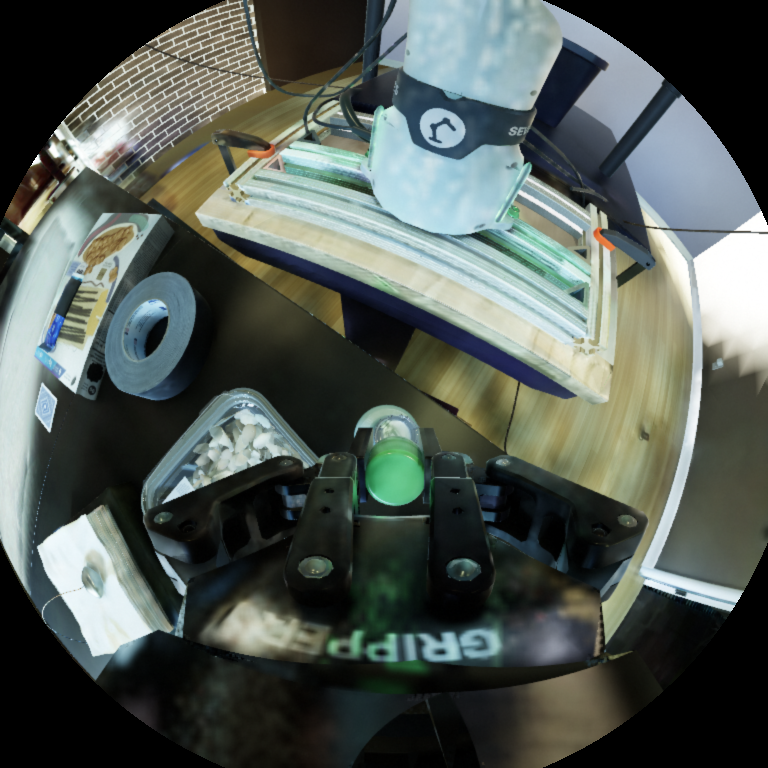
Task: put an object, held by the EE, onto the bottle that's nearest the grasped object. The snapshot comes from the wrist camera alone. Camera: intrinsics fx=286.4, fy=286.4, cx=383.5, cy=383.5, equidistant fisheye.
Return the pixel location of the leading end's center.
(395, 462)
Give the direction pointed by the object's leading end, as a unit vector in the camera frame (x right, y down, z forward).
[0.05, -0.08, 1.00]
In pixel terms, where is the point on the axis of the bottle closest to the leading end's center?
(402, 435)
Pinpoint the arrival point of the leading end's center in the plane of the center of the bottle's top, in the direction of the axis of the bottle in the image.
(393, 461)
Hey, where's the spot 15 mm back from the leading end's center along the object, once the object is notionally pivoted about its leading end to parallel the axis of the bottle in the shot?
(400, 464)
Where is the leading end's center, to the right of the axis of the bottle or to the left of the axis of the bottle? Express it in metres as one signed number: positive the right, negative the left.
-0.0033
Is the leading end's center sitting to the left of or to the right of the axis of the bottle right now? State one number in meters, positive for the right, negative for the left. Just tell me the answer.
-0.0033
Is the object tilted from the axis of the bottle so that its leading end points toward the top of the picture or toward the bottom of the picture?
Up
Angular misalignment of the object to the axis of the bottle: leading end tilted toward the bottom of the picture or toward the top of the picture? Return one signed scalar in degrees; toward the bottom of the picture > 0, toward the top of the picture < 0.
-16
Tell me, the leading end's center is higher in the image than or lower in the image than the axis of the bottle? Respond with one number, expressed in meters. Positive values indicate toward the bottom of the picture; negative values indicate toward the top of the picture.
0.0124
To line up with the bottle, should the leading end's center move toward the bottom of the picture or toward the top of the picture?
Up
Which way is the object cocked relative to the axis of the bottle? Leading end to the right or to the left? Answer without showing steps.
Right
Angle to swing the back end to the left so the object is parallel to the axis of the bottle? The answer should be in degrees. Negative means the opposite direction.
-7
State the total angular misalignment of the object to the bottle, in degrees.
18°
